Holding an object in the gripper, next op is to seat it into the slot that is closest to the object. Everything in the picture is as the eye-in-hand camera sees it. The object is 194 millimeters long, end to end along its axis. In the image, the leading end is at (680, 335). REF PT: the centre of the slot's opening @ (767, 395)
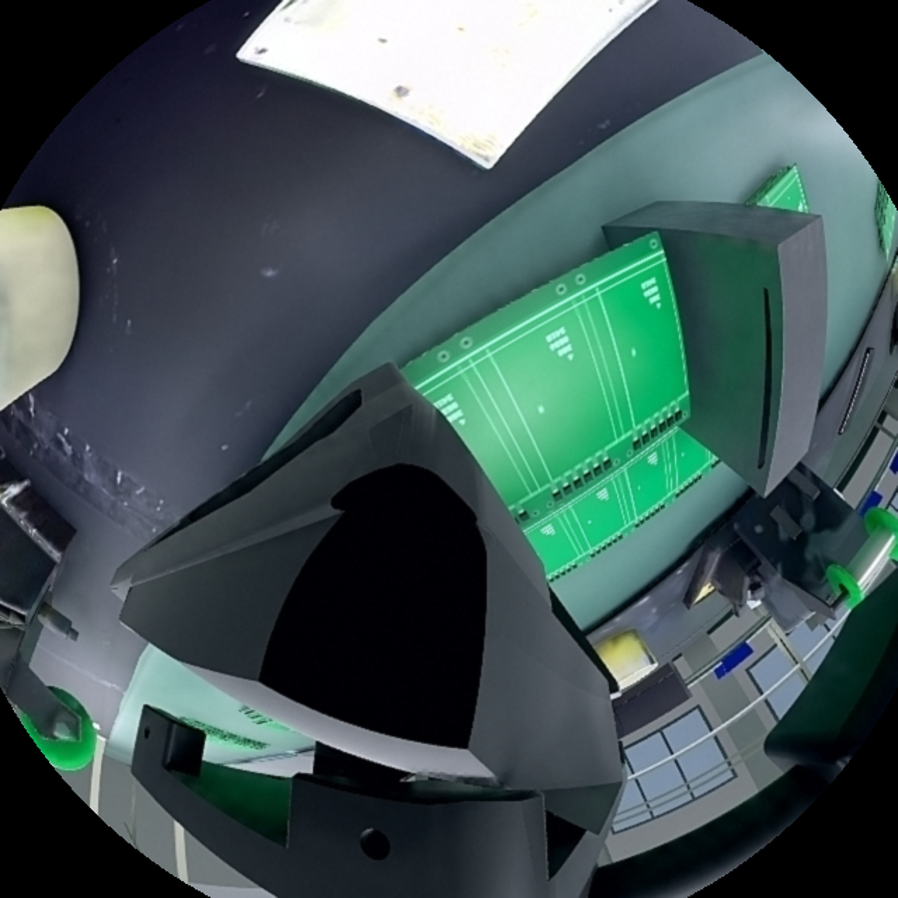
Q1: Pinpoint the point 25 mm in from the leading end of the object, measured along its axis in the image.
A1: (634, 365)
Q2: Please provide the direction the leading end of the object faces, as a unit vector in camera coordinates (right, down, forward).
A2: [0.85, -0.51, -0.10]
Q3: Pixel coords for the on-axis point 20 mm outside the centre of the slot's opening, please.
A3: (735, 424)
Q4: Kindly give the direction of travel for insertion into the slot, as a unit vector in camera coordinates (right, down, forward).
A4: [0.84, -0.53, -0.12]
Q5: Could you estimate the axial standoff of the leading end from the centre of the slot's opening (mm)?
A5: 11.0 mm
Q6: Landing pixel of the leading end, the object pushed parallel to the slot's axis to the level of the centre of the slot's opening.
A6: (698, 323)
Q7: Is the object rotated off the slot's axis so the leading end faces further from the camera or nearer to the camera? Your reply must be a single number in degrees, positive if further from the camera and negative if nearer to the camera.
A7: 1.5
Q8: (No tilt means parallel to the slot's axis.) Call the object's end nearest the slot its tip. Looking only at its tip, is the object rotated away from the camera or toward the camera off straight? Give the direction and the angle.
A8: Away from the camera, 1.5°
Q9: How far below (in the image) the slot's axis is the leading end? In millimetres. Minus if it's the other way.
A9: -36.3
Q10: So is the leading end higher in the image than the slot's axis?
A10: Yes
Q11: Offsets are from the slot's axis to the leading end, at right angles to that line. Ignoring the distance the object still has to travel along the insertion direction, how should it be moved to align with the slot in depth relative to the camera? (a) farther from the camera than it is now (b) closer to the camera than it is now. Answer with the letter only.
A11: b
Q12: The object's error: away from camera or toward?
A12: Away from the camera.
